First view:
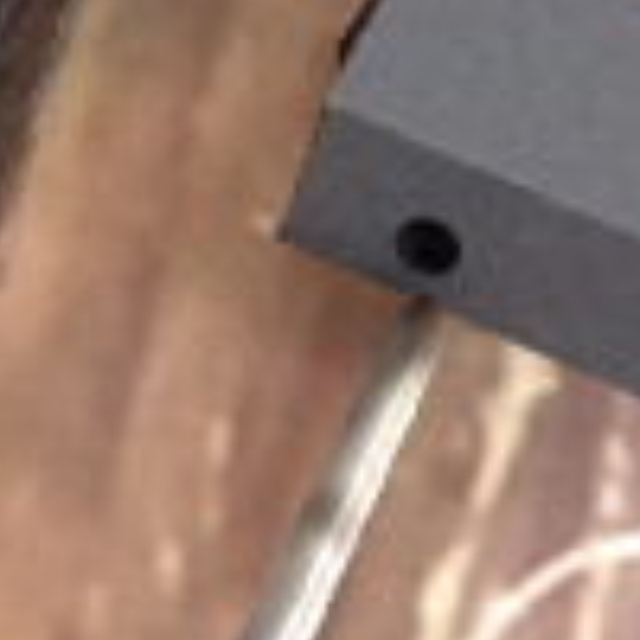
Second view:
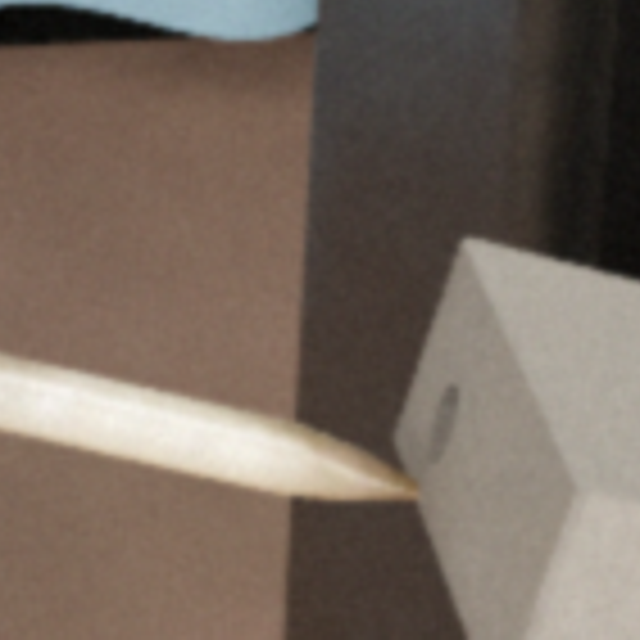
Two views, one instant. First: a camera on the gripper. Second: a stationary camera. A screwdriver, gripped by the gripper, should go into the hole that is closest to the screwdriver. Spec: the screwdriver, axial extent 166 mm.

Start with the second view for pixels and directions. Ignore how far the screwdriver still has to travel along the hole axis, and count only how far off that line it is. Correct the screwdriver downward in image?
No
